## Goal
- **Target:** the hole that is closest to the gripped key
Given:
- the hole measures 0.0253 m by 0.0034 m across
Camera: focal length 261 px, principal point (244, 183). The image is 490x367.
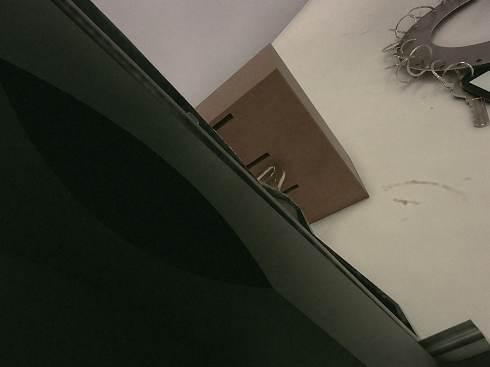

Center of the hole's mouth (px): (252, 164)
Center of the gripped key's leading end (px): (263, 170)
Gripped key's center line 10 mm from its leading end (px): (267, 180)
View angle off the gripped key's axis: 40.7 degrees
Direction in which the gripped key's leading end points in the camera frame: [-0.18, -0.65, 0.74]
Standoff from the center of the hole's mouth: 9 mm
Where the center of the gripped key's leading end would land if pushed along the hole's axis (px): (263, 161)
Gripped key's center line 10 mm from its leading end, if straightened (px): (264, 180)
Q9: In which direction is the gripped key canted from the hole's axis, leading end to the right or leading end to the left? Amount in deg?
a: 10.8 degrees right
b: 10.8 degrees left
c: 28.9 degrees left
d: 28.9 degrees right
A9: b
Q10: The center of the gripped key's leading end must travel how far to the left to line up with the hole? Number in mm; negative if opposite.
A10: +7
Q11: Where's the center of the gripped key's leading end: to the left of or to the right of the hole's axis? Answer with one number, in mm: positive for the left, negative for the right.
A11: -7
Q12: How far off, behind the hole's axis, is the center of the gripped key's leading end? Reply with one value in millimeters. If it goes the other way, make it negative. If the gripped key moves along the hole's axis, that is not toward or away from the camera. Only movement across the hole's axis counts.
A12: -2
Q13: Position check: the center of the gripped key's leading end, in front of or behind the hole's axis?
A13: In front
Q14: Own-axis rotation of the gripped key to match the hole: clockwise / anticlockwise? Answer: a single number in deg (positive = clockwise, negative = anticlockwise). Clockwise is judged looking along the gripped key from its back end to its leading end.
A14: +5.9
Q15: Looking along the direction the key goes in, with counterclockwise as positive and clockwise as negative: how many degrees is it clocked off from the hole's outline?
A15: 5.9°
